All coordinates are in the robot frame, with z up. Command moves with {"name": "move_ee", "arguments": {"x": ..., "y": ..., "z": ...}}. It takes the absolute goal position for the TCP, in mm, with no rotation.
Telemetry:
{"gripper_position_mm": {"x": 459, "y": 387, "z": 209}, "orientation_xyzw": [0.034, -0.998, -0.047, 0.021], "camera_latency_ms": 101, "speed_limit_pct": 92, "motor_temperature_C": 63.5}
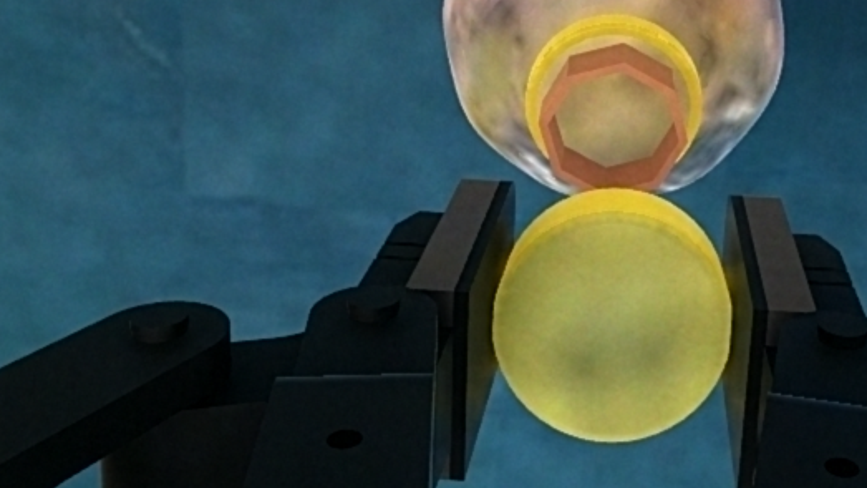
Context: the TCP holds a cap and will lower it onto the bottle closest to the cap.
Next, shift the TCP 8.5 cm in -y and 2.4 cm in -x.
{"name": "move_ee", "arguments": {"x": 435, "y": 302, "z": 209}}
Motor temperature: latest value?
63.5 C
